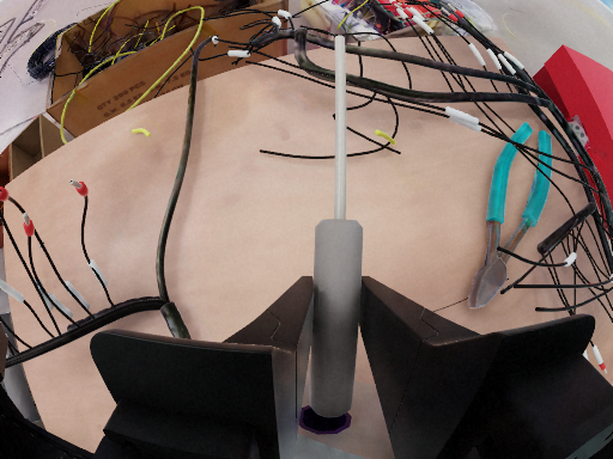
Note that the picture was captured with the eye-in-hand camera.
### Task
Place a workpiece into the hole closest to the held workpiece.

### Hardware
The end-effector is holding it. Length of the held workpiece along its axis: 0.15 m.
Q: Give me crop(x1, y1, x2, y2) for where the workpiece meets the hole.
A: crop(230, 219, 470, 459)
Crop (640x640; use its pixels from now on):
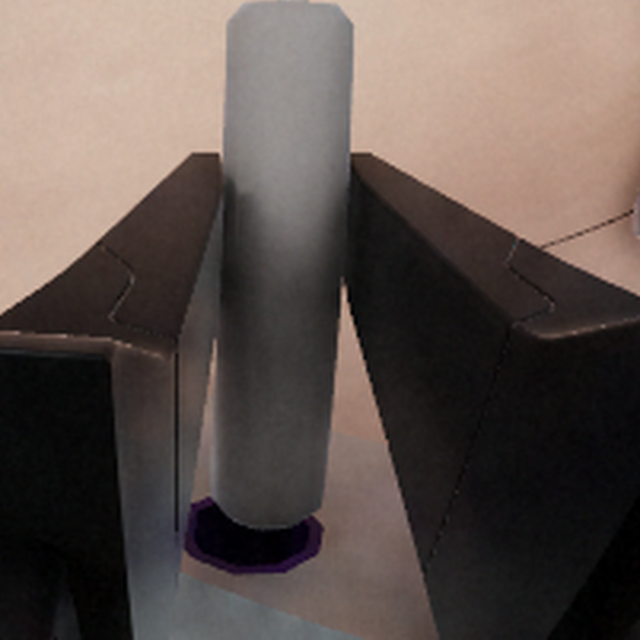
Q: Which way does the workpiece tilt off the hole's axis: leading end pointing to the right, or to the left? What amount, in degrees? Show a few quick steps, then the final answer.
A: Leading end at [266, 506]
50 mm back along its center line: [286, 182]
If it were straight, that would be at [296, 184]
The difference has a component of 10.3 px to the left
At about 7.66 px/mm, that's 10.3 / 7.66 = 1.3 mm
Its back end leans asin(1.3 / 50) = 1° that way, so its leading end points to the right
Answer: right, 1°
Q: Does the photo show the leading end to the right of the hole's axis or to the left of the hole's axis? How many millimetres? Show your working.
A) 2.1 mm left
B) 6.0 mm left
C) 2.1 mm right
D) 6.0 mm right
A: Leading end at [266, 506], hole at [249, 530]
Gap along the axis ≈ 3.2 mm
Pushed straight in, it lands at [265, 523]
Its miss has a component of 14.5 px to the right
Scale that way ≈ 6.79 px/mm
Offset = 14.5 / 6.79 = 2.1 mm
Answer: C
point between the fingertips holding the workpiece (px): [267, 187]
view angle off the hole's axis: 53°
